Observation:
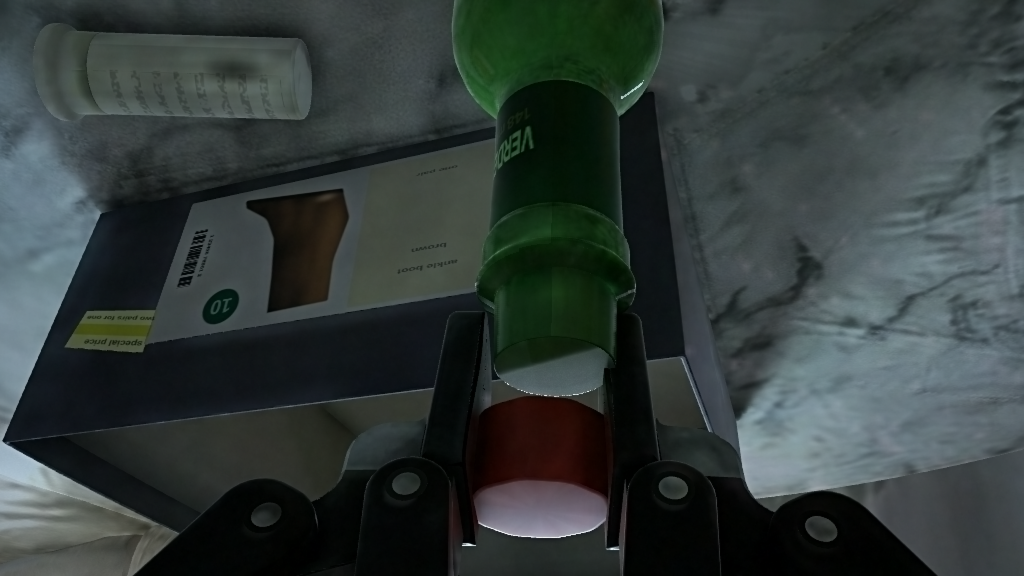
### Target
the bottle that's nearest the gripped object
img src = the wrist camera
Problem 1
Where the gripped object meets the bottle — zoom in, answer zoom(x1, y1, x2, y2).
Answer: zoom(400, 270, 690, 560)
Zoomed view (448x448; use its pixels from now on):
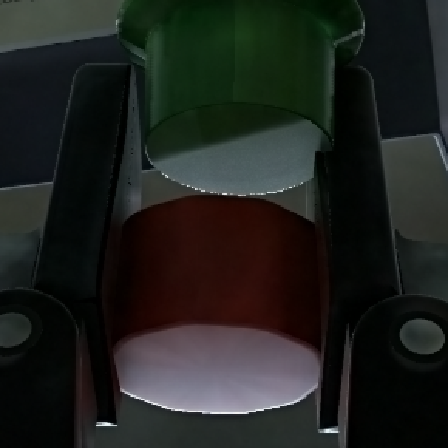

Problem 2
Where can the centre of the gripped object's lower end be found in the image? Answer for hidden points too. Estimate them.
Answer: (219, 248)

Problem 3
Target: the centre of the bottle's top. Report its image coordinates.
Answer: (238, 152)

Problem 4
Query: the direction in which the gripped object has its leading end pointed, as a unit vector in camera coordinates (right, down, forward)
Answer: [0.04, -0.77, 0.64]

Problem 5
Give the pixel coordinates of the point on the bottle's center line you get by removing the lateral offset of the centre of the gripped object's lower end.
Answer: (237, 208)

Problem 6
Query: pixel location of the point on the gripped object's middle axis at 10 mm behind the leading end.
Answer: (217, 332)

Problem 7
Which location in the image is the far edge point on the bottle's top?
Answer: (237, 196)

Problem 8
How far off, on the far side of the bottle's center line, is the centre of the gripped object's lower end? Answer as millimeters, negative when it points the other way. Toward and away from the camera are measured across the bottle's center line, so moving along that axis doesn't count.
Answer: +10.1

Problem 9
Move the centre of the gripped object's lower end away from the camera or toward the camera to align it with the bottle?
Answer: toward

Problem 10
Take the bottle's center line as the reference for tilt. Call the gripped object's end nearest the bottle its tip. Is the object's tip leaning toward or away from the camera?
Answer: It's leaning away from the camera.

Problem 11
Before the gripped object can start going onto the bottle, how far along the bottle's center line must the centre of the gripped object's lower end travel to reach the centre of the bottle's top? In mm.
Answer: 6.6 mm

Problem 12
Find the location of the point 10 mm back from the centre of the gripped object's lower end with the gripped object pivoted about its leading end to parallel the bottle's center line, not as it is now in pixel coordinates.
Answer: (216, 335)

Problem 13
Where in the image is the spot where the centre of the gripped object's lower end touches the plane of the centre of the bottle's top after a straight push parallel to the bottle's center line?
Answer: (220, 195)
